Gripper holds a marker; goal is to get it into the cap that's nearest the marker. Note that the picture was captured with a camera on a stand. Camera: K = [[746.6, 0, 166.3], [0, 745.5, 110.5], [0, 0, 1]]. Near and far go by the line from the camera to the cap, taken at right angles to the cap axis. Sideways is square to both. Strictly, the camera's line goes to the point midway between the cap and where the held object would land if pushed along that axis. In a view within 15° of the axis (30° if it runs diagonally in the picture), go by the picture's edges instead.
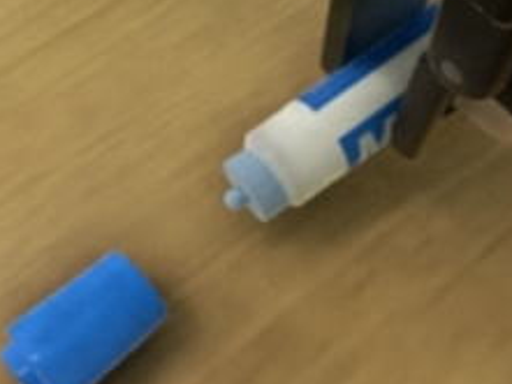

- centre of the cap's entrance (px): (139, 283)
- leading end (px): (226, 205)
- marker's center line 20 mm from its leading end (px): (309, 146)
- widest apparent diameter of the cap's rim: 76 px
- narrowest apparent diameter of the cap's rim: 13 px
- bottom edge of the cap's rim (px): (164, 313)
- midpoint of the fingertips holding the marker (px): (403, 82)
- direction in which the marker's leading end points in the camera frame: [-0.82, 0.56, -0.14]
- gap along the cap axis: 21.6 mm
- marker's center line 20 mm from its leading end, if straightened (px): (298, 143)
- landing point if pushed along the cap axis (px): (141, 278)
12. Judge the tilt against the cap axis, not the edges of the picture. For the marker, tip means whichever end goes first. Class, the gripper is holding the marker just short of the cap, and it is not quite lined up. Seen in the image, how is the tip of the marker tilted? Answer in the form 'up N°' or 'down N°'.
up 5°
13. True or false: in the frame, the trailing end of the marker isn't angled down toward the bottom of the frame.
False
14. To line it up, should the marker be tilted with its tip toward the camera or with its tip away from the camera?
Tilt it 11° with its tip toward the camera.
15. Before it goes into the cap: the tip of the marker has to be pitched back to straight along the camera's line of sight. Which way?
Toward the lens
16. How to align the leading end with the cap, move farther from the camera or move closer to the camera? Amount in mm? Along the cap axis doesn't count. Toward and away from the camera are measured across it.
Can't tell exactly from this view: somewhere between 1.0 mm closer and 9.0 mm farther. I'd look again from closer, or from another side.
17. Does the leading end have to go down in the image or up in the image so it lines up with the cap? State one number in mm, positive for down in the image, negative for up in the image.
0.5
